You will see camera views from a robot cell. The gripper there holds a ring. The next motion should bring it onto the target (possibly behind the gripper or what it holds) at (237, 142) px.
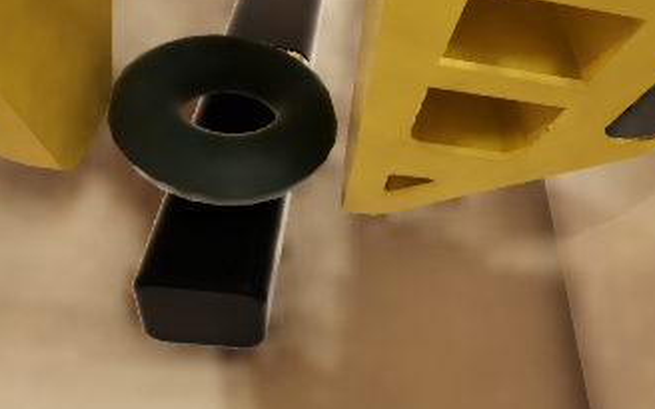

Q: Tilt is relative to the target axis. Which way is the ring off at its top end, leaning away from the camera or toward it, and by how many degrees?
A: Away from the camera, 1.7°
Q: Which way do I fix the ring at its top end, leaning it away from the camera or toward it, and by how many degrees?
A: Toward the camera, 1.7°
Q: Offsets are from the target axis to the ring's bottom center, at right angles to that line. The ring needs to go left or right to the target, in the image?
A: Right
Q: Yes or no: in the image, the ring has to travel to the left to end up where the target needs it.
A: No
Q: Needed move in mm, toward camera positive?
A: -3.1 mm
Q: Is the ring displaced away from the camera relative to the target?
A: No
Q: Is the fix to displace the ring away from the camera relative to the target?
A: Yes
